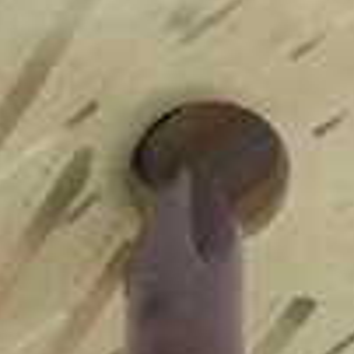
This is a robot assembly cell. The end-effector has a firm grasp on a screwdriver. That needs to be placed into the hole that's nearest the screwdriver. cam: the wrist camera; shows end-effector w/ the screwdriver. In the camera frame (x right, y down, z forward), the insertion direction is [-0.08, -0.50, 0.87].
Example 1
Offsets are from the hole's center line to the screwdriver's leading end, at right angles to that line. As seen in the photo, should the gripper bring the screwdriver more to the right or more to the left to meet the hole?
It should bring it more to the right.
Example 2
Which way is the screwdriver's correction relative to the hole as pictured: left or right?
Right
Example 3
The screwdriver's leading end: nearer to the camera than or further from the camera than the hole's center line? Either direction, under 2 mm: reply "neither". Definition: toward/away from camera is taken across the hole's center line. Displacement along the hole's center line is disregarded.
neither
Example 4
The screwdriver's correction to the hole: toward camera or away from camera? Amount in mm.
Away from camera, 1.5 mm.
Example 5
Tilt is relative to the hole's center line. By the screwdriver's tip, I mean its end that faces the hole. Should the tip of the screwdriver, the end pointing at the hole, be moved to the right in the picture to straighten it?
No
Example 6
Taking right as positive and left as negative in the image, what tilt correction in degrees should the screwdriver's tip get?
-4°
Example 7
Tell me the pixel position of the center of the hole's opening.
(210, 177)
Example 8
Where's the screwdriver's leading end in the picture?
(184, 190)
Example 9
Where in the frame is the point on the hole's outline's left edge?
(131, 190)
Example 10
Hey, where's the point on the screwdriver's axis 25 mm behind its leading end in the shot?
(183, 329)
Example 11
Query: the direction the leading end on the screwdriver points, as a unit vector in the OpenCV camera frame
[-0.01, -0.52, 0.86]
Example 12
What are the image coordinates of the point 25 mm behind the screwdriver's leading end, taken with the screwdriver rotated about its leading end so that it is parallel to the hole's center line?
(205, 321)
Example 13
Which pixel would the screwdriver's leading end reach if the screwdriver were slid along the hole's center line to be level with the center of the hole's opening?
(181, 166)
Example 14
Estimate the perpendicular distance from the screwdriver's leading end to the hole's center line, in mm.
2.9 mm
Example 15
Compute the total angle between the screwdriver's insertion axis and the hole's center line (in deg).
4°
